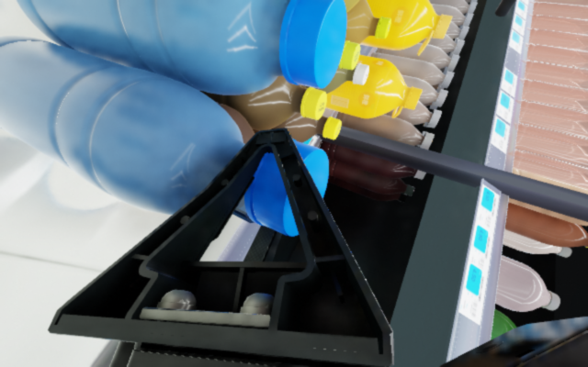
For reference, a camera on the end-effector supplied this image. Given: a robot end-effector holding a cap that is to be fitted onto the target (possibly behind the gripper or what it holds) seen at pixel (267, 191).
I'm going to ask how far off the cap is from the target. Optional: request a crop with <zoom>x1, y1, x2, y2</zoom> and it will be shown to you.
<zoom>190, 100, 340, 250</zoom>
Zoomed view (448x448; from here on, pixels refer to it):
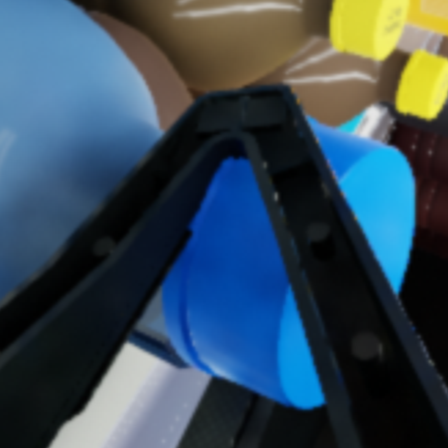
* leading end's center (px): (255,243)
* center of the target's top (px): (230,272)
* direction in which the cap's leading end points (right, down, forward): [-0.84, -0.30, 0.44]
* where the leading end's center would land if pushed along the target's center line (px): (226,231)
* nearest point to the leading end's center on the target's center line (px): (257,284)

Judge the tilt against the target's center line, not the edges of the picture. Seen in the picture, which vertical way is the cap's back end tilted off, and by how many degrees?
Up, 2°

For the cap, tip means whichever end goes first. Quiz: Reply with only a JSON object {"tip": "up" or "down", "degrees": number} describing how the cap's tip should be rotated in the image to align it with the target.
{"tip": "up", "degrees": 2}

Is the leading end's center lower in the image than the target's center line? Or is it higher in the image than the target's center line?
higher

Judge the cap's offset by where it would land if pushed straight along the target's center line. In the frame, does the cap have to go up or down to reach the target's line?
It has to go down in the frame.

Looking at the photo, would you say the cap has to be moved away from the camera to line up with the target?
Yes

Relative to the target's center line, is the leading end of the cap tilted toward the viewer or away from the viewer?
away

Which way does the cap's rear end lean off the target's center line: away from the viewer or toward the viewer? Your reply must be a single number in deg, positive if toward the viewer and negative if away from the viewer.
7
